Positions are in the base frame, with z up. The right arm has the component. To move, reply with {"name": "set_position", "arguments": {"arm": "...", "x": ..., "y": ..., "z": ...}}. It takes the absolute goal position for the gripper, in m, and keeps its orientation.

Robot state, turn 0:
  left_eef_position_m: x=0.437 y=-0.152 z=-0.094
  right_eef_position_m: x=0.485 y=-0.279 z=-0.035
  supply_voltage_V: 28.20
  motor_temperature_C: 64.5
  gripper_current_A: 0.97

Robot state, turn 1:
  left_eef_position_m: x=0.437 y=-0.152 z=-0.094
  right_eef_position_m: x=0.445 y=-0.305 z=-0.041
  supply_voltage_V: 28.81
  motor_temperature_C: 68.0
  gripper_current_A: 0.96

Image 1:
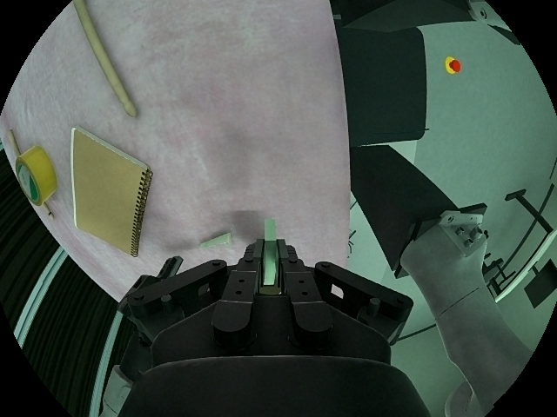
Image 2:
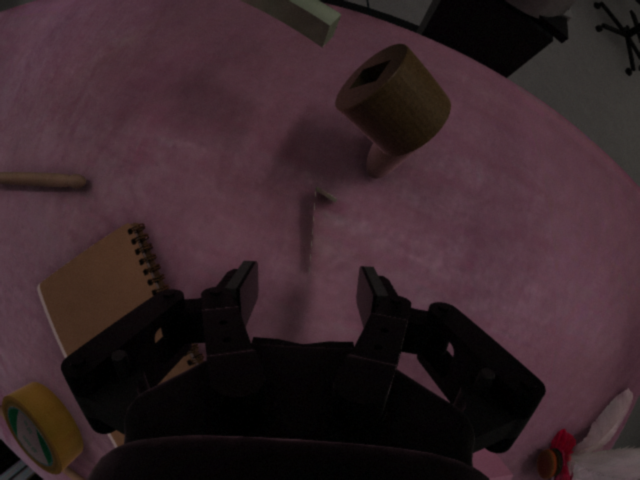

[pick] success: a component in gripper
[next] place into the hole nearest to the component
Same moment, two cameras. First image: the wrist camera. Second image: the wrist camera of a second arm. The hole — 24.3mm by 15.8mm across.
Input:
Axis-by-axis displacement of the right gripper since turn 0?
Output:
x=-0.040 y=-0.026 z=-0.006
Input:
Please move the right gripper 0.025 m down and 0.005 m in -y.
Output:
{"name": "set_position", "arguments": {"arm": "right", "x": 0.445, "y": -0.310, "z": -0.066}}
